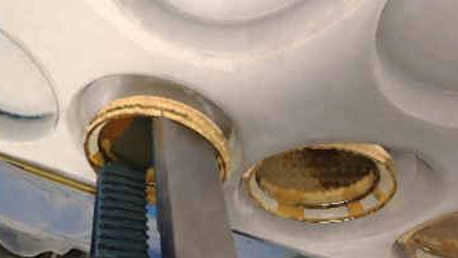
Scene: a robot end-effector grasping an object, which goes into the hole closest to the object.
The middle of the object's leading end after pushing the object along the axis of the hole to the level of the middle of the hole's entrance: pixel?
[158, 142]
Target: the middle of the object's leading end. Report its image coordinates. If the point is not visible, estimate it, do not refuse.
[156, 148]
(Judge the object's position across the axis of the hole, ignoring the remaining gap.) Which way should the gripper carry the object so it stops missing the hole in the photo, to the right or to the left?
It should carry it to the left.
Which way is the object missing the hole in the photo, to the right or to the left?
It's missing it to the right.
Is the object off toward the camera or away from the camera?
toward the camera
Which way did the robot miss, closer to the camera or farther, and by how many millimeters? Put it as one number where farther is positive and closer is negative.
-4 mm
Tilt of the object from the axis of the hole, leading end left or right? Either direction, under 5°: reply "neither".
neither
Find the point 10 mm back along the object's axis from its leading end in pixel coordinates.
[152, 165]
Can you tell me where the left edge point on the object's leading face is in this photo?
[90, 128]
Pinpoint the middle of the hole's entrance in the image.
[149, 144]
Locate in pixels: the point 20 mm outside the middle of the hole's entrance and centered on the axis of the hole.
[138, 178]
